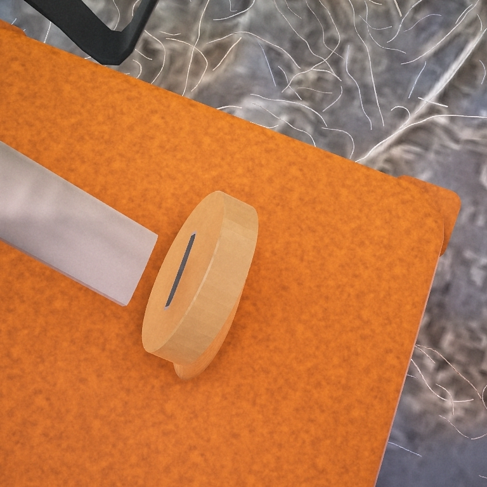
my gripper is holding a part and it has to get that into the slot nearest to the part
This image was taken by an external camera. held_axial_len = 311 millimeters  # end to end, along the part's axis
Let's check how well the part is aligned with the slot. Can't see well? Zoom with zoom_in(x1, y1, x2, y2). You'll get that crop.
zoom_in(0, 190, 290, 480)
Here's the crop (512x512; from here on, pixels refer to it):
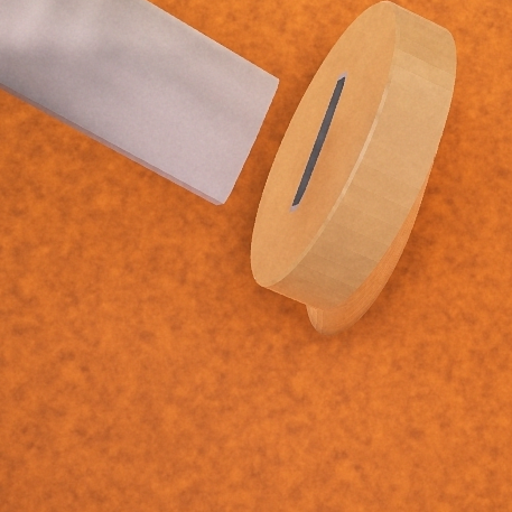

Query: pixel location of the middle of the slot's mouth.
x=320, y=140

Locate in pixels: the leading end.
x=250, y=141

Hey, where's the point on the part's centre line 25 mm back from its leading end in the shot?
x=144, y=79

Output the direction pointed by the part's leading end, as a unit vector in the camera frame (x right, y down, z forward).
[0.77, 0.49, 0.41]

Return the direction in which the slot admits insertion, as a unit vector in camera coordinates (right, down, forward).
[0.86, 0.41, 0.30]

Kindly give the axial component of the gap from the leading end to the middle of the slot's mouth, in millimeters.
15.5

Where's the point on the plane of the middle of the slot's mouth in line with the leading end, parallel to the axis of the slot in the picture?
x=319, y=172

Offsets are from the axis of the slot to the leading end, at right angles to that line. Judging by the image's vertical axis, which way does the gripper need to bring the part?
Up

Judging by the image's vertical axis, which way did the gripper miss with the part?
Down

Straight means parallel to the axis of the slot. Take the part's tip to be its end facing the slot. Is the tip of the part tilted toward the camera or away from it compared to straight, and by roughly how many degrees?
Away from the camera, 7.2°

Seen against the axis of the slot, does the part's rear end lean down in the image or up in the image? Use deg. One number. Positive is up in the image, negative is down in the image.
5.9

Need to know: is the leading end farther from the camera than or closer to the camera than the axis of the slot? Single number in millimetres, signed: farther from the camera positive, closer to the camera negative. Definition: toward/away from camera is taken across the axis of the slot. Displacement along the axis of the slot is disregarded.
-10.0

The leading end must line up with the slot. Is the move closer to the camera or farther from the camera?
Farther
